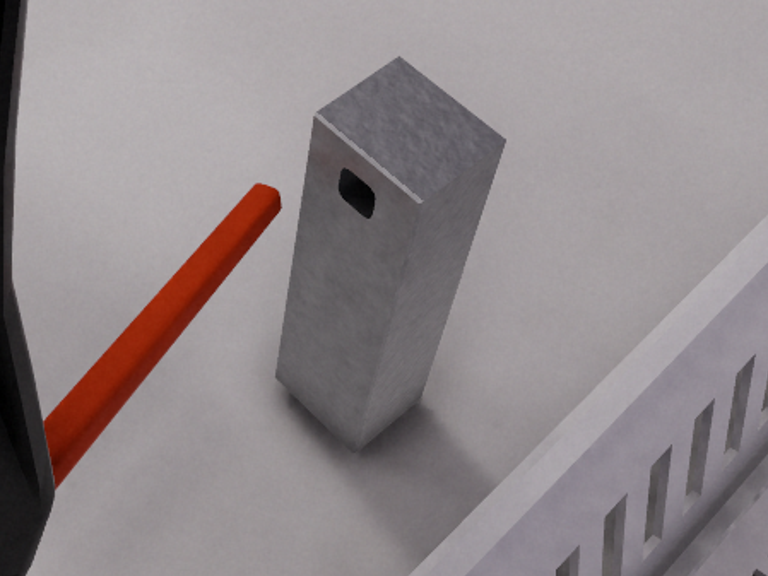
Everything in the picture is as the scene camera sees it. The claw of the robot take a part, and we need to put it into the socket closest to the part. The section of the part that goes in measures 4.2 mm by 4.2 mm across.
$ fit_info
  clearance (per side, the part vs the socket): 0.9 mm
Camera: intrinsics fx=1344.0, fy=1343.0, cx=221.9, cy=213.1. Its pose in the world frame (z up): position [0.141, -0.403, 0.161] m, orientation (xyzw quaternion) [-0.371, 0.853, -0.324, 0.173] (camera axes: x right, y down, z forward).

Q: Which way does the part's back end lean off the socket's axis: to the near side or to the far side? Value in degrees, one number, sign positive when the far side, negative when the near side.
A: -10

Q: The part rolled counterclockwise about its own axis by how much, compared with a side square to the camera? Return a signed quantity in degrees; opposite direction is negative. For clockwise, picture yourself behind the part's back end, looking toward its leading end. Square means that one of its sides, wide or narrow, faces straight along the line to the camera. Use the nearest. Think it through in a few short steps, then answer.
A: Across its leading end, its midline runs from (256, 190) to (283, 199)
Square to the camera, that would run from (257, 184) to (281, 204)
So it's rolled about 32° counterclockwise
Answer: 32

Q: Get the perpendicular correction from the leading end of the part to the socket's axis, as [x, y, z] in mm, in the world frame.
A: [-9.5, 0.0, 2.8]

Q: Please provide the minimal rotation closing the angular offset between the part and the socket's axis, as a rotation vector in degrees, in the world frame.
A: [-1, 0, -16]

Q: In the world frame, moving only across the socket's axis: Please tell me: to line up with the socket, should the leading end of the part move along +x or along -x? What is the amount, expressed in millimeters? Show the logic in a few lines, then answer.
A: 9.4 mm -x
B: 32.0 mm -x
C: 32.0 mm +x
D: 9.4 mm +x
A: Move toward the bottom of the picture ≈ 6.2 mm, along [-0.82, 0.00, -0.57]
Move to the far side ≈ -7.6 mm, along [0.57, 0.00, -0.82]
x: 6.2 × -0.82 + -7.6 × 0.57 = -9.4 mm
Answer: A

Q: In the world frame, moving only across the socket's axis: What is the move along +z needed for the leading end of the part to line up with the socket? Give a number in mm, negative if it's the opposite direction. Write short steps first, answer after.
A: Move toward the bottom of the picture ≈ 6.2 mm, along [-0.82, 0.00, -0.57]
Move to the far side ≈ -7.6 mm, along [0.57, 0.00, -0.82]
z: 6.2 × -0.57 + -7.6 × -0.82 = 2.7 mm
Answer: 2.7

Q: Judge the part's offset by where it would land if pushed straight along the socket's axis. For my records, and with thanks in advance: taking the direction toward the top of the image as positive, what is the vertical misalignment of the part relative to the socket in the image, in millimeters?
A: +6.2 mm

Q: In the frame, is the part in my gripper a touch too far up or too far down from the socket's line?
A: up

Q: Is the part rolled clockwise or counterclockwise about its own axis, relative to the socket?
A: counterclockwise

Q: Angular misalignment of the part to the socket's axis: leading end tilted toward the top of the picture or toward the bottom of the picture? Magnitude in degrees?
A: up, 12 degrees

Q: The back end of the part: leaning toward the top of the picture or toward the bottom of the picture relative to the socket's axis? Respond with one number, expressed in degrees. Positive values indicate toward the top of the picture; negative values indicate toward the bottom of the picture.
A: -12

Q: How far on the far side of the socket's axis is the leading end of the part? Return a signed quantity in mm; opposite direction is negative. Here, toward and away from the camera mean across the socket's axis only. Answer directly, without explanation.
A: 7.6

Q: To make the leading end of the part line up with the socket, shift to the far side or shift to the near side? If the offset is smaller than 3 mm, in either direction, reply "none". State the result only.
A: near side

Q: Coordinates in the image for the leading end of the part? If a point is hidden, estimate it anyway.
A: (269, 194)

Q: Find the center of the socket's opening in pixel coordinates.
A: (356, 193)

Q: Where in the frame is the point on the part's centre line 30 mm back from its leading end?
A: (135, 354)

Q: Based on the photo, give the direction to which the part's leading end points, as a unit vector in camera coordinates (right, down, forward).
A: [0.54, -0.62, 0.57]

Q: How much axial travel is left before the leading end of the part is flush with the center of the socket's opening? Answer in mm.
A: 6.1 mm

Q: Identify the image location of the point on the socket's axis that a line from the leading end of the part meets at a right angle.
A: (321, 218)

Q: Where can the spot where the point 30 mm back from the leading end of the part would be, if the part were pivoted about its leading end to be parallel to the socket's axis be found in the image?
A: (85, 322)

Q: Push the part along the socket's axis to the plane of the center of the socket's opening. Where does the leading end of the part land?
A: (304, 170)
